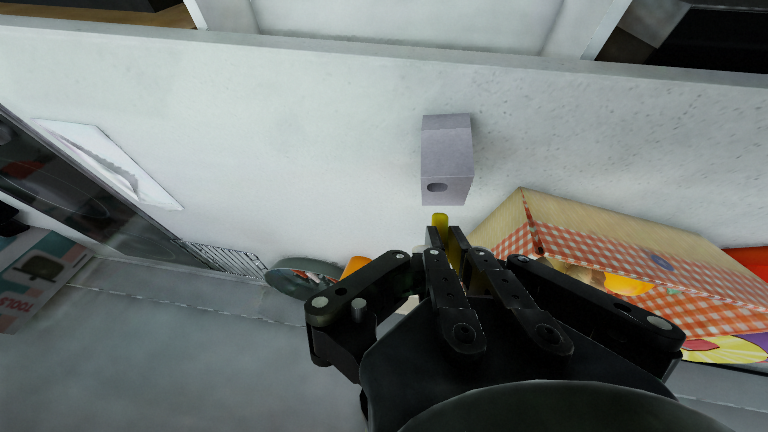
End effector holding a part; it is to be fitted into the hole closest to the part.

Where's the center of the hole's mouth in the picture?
(437, 187)
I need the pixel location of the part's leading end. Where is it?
(440, 214)
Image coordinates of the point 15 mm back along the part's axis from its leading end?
(439, 233)
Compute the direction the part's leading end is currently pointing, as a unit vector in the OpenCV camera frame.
[0.09, -0.93, 0.35]
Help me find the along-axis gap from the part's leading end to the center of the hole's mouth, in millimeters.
25.9 mm
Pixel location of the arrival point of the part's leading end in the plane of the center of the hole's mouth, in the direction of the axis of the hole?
(439, 184)
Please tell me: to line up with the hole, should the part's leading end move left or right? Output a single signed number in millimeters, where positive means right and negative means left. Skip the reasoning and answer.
-1.9
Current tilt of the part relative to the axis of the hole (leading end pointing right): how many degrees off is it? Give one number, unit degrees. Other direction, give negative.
1
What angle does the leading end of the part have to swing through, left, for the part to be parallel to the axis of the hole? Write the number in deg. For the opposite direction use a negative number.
1
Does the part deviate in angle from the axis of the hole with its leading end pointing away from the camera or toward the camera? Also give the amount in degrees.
0°
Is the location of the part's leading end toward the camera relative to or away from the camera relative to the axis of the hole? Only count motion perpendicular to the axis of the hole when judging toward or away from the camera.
toward
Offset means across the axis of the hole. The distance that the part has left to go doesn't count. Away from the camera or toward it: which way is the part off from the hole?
toward
